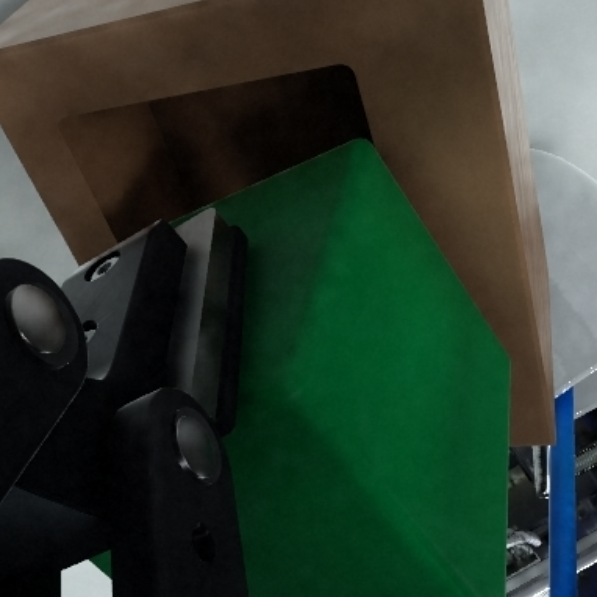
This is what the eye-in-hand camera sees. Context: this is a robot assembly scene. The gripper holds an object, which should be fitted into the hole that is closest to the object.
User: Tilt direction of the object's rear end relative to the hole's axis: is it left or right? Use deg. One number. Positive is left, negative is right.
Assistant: 0.4

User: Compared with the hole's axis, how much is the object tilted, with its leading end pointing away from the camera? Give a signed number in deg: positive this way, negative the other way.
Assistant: -0.3

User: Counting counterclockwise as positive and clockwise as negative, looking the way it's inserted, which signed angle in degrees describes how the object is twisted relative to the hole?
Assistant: 16.6°

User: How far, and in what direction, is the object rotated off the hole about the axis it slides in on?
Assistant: 16.6 degrees counterclockwise

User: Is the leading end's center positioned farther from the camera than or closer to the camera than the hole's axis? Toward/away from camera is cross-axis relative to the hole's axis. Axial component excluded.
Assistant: farther

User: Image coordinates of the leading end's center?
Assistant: (315, 297)

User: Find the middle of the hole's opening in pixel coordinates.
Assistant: (244, 224)

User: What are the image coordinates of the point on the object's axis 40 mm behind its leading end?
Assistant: (257, 493)

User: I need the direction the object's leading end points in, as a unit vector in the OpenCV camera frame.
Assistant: [0.24, -0.62, 0.75]

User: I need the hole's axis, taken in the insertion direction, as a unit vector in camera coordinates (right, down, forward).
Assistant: [0.23, -0.62, 0.75]

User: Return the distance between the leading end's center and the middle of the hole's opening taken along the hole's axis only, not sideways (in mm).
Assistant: 3.1 mm

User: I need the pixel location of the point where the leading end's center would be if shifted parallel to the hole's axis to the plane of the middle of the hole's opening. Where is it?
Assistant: (318, 286)

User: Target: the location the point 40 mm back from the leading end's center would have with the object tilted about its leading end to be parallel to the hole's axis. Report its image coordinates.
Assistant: (260, 493)
